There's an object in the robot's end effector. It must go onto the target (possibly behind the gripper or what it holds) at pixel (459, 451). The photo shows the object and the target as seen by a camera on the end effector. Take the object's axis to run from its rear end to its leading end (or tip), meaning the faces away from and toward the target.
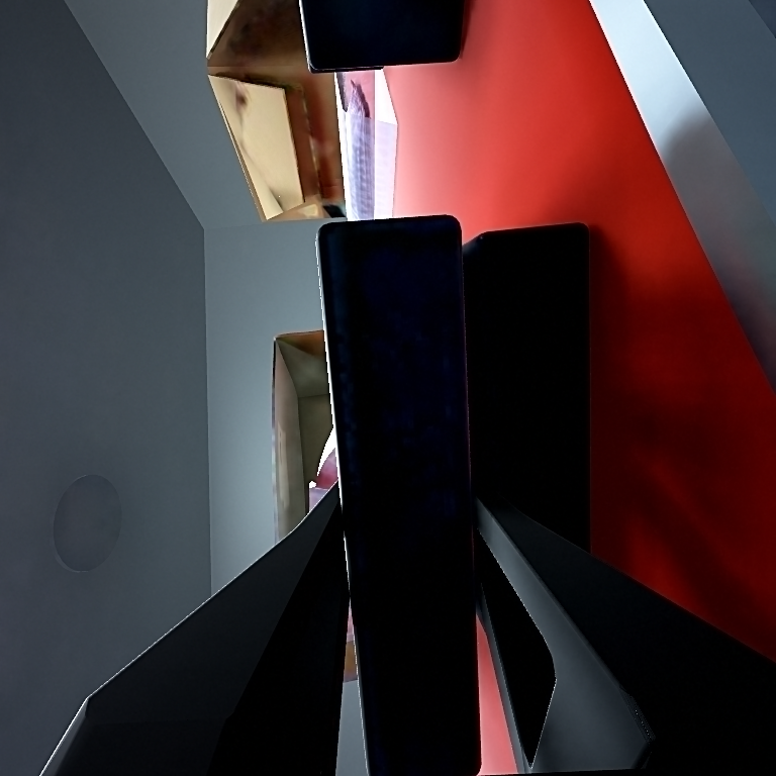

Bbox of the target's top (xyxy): [422, 235, 506, 686]

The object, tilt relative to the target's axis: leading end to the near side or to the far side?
Near side
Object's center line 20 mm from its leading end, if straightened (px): (394, 486)
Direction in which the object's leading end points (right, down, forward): [1.00, -0.07, 0.01]

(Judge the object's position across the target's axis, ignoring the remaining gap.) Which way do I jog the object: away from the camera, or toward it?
away
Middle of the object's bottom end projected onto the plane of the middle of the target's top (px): (477, 472)

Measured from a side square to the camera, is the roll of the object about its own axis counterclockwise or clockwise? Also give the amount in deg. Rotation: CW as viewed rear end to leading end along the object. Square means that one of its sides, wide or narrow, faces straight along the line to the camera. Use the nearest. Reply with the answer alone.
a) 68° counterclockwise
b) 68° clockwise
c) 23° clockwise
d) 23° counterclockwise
c

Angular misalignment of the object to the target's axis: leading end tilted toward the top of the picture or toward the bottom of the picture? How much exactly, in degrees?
5° down

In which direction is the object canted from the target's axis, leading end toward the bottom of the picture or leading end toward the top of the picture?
Down

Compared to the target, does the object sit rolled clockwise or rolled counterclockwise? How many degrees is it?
3° counterclockwise

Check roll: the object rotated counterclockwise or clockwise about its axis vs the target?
Counterclockwise
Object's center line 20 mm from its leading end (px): (393, 481)
